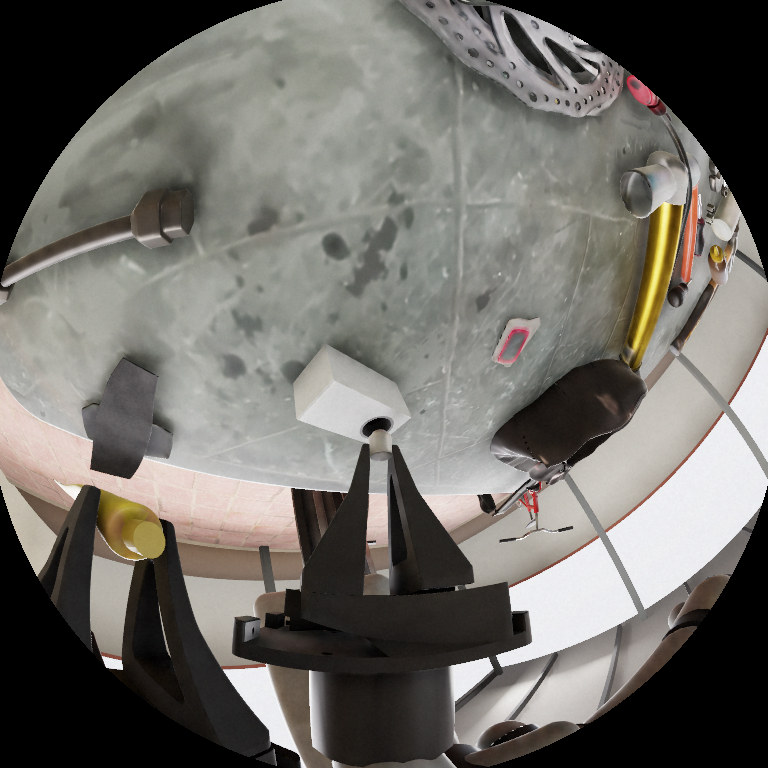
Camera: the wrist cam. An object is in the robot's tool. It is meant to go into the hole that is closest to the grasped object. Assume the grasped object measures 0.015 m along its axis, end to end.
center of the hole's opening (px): (376, 427)
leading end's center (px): (379, 432)
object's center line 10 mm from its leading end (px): (380, 449)
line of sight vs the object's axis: 58 degrees
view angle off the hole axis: 55 degrees
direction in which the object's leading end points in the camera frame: [-0.10, -0.74, 0.67]
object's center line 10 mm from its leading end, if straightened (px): (384, 448)
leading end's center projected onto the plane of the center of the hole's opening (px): (377, 427)

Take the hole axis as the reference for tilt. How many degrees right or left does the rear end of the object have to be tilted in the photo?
12° right.
